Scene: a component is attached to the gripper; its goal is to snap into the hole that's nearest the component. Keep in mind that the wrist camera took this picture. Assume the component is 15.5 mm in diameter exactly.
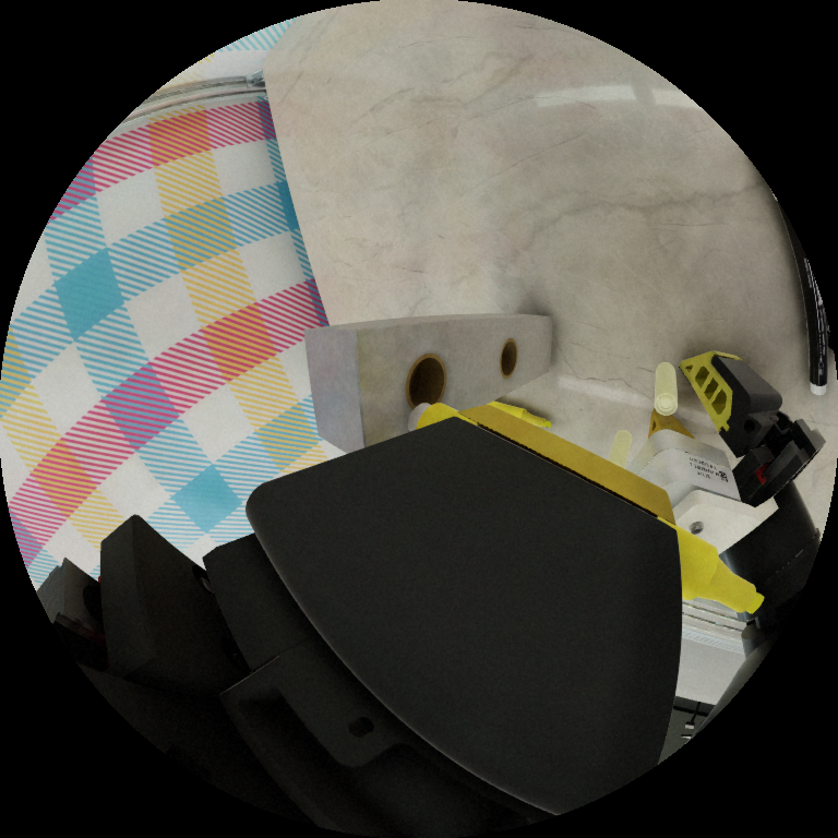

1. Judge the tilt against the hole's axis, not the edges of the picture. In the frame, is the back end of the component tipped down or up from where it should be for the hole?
down
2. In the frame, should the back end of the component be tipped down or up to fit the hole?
up
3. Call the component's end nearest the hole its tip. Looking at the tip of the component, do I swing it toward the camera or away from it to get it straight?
Away
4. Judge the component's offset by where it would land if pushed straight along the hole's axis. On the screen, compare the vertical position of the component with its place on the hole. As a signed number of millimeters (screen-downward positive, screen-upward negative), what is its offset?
+12 mm
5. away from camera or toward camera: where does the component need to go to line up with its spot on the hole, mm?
away from camera, 2 mm
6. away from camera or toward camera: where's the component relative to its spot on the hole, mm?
toward camera, 2 mm
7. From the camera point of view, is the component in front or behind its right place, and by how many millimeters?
In front, 2 mm
